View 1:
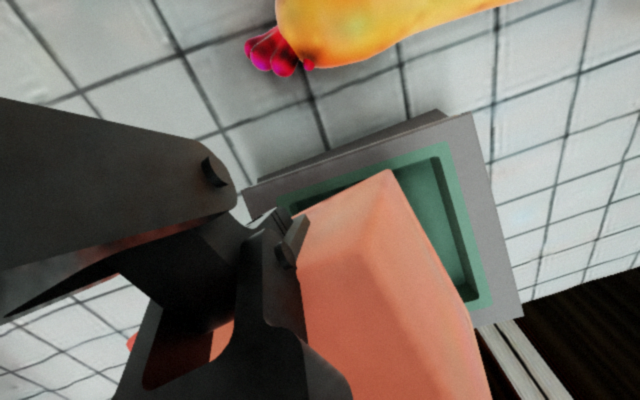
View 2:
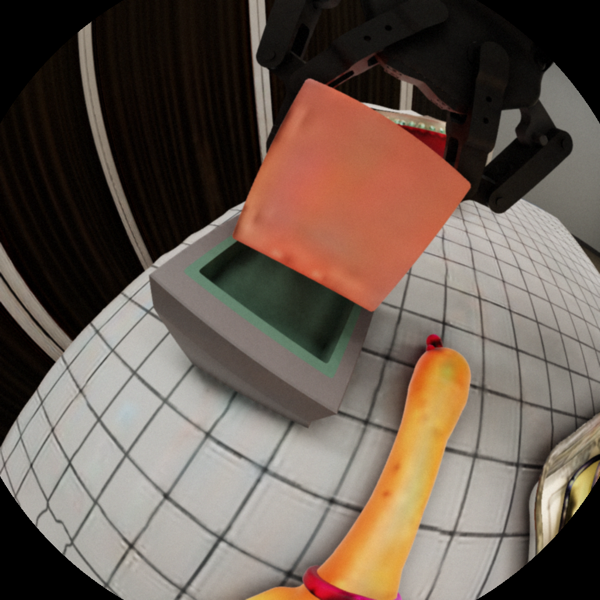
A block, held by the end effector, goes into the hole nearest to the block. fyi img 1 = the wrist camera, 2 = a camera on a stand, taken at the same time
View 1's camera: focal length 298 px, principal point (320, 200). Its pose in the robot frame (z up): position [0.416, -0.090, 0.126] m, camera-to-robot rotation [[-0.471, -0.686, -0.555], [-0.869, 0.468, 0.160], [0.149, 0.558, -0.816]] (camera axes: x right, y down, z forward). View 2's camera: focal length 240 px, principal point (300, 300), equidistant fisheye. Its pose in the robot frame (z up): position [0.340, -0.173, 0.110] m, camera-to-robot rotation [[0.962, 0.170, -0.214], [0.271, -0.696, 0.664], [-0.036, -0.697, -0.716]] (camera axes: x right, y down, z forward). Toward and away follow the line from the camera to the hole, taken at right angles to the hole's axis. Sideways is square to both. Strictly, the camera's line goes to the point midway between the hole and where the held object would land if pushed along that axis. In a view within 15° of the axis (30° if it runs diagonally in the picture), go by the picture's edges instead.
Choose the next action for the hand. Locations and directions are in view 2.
Tilt the block's rear end 14 degrees toward the viewer, pivoting on its leading end. Twist it 11 degrees clockwise, as seen from its rear end. Move the block 15 mm toward the viewer. Then slide it straight in.
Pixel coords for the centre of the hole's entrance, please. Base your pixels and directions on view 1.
(384, 251)
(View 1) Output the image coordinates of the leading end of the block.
(355, 271)
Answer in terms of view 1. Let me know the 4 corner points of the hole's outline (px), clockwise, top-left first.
(287, 204), (439, 154), (480, 298), (336, 336)
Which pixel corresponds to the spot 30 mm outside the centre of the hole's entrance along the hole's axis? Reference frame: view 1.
(395, 281)
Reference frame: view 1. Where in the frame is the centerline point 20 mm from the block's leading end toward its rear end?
(346, 299)
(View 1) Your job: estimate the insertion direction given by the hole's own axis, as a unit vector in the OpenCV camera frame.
[0.08, -0.18, 0.98]
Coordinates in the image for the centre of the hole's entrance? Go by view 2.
(296, 274)
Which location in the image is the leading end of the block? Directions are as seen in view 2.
(313, 246)
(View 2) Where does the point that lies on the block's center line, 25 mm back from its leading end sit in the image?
(337, 207)
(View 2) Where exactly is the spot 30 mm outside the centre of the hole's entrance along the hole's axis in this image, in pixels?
(323, 231)
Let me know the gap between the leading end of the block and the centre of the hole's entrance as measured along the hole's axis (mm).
10 mm
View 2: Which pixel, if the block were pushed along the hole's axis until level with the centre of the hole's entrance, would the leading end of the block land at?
(305, 259)
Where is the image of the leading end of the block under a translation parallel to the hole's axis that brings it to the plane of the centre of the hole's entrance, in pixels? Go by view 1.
(354, 262)
